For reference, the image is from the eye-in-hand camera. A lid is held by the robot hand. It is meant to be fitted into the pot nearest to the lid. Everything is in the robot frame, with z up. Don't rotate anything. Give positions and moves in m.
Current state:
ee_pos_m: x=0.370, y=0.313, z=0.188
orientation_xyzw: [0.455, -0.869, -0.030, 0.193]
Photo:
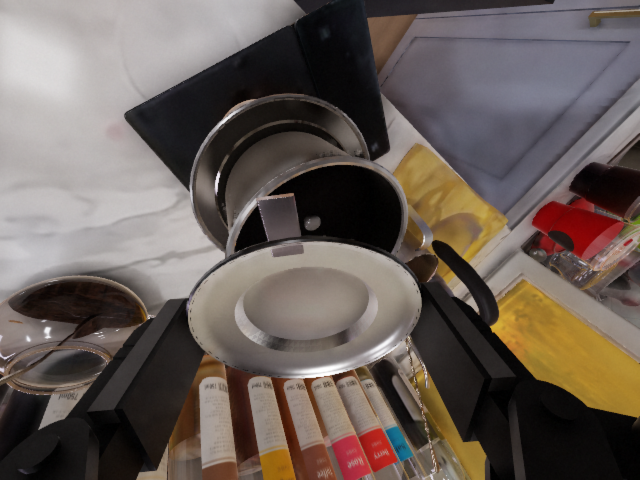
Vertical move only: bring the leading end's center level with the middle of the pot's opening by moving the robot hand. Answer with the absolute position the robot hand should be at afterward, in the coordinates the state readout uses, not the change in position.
x=0.370, y=0.313, z=0.172

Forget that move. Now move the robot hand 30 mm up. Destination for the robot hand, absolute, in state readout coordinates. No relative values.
x=0.370, y=0.313, z=0.218
